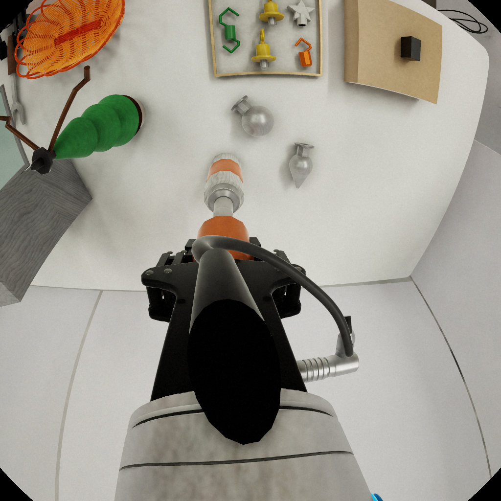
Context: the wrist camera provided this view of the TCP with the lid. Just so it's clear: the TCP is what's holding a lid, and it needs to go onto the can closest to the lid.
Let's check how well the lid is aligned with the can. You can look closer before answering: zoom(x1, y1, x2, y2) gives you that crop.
zoom(170, 190, 270, 290)
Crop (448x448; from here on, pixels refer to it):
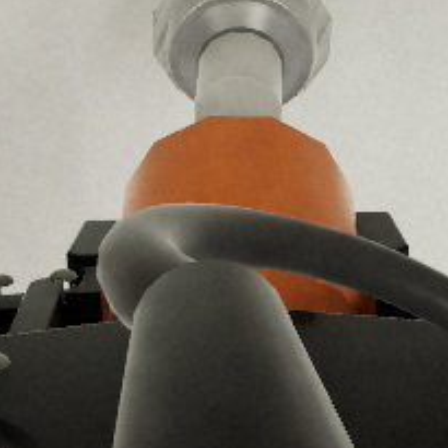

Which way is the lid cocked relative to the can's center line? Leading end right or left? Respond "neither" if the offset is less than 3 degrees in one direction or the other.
neither

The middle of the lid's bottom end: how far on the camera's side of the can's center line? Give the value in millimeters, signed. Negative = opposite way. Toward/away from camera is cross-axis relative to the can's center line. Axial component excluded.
-4.0

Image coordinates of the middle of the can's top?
(238, 114)

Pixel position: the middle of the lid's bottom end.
(238, 208)

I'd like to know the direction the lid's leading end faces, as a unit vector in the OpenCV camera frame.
[-0.10, -0.66, 0.74]

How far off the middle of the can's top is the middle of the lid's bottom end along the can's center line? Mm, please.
26.6 mm

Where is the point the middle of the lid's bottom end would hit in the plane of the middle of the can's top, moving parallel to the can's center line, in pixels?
(241, 130)
